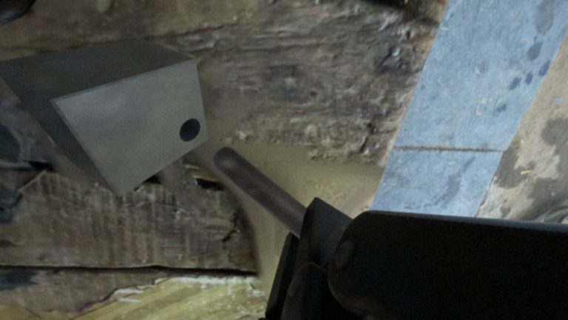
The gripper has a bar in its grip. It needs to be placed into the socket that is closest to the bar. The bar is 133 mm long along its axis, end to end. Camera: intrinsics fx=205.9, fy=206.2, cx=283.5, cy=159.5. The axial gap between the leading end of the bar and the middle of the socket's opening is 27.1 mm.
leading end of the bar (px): [218, 153]
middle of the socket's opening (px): [190, 130]
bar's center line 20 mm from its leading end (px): [249, 177]
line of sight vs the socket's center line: 48 degrees
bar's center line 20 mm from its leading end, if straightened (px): [251, 171]
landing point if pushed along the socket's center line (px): [178, 132]
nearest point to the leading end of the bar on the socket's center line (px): [228, 149]

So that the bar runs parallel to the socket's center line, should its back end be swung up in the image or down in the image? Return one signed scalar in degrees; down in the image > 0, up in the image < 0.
-10

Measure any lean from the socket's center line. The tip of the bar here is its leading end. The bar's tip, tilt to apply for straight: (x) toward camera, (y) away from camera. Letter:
y

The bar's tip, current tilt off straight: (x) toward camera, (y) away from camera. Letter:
x

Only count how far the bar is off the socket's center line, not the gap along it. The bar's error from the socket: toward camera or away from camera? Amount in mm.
Toward camera, 6.3 mm.

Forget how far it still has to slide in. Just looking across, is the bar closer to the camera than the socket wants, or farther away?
closer
